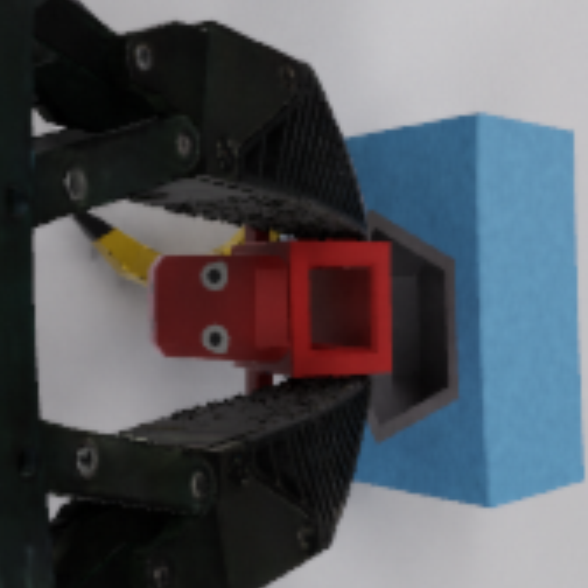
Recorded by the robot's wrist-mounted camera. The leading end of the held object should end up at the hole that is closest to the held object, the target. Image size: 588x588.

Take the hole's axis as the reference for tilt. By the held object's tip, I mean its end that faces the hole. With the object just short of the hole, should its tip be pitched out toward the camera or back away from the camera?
Back away from the camera
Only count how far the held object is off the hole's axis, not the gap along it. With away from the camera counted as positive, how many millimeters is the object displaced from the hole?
-11 mm
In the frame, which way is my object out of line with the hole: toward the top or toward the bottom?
top
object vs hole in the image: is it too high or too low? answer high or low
high
